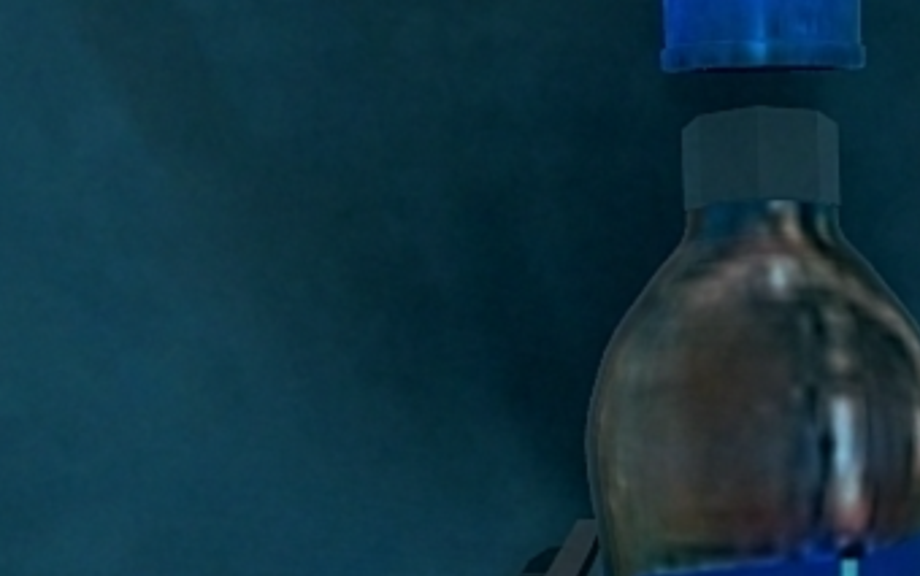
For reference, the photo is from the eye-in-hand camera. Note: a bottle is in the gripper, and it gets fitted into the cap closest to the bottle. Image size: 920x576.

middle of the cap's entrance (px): (762, 69)
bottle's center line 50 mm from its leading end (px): (769, 426)
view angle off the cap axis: 88°
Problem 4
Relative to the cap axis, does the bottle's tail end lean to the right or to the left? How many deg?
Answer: right, 1°
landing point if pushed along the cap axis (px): (758, 70)
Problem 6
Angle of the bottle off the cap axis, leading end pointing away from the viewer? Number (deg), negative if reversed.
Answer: 15
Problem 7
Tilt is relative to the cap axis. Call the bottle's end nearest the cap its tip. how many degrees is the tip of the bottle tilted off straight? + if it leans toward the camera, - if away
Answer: -15°
